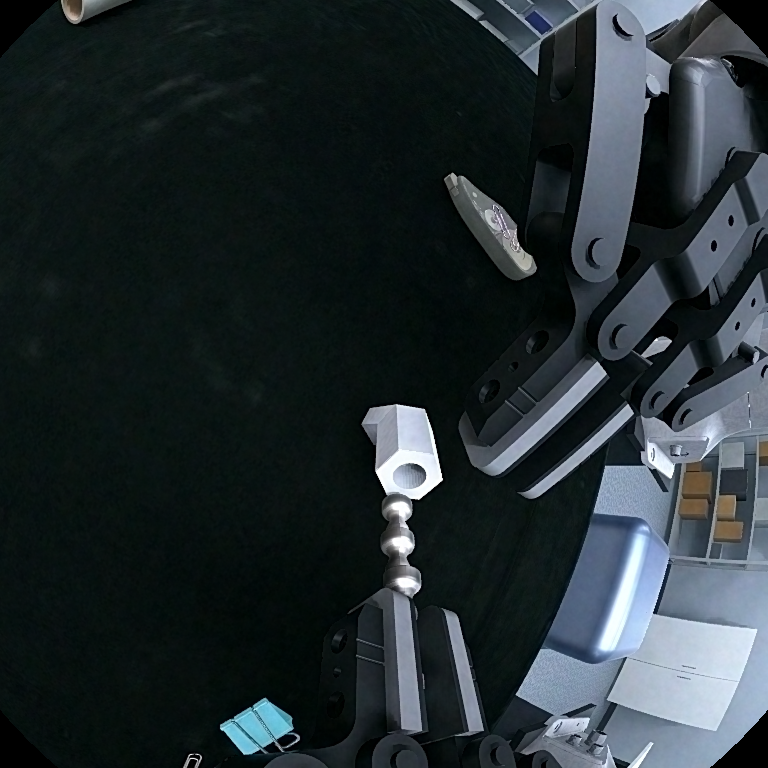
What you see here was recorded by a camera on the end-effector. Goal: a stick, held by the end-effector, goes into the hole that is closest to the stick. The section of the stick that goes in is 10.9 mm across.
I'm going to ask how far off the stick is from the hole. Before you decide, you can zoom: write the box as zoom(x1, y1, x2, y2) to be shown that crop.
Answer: zoom(310, 440, 470, 600)
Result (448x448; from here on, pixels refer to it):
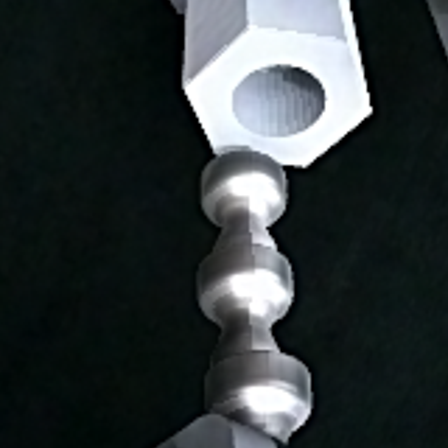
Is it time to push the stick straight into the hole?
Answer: No. Move the stick 5 mm right and 11 mm towards the camera. Then guide it straight in.
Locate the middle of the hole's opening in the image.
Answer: (278, 102)
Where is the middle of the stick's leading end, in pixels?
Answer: (243, 178)
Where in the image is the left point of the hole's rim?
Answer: (230, 104)
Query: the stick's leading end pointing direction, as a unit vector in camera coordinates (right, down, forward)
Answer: [0.01, -0.42, 0.91]
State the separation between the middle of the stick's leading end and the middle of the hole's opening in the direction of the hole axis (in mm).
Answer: 2 mm
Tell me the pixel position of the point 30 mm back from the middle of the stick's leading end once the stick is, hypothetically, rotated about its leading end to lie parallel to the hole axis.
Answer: (248, 367)
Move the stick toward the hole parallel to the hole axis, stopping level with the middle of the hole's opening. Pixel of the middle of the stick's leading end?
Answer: (242, 167)
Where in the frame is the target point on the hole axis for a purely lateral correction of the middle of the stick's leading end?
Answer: (279, 113)
